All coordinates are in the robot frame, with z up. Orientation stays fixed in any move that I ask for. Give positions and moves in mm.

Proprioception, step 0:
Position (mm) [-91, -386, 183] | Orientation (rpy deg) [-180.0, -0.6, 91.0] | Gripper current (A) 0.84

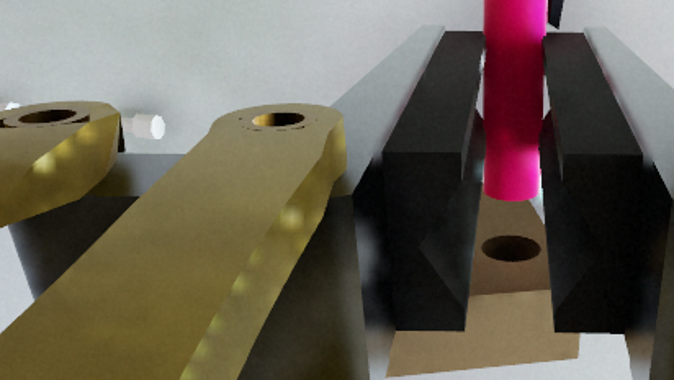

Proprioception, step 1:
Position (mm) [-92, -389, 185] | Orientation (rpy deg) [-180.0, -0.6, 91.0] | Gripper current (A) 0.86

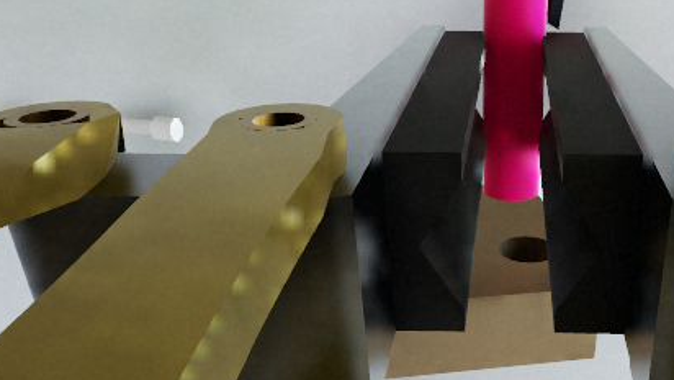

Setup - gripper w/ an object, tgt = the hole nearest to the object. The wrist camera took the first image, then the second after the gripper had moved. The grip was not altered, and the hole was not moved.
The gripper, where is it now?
[-92, -389, 185]
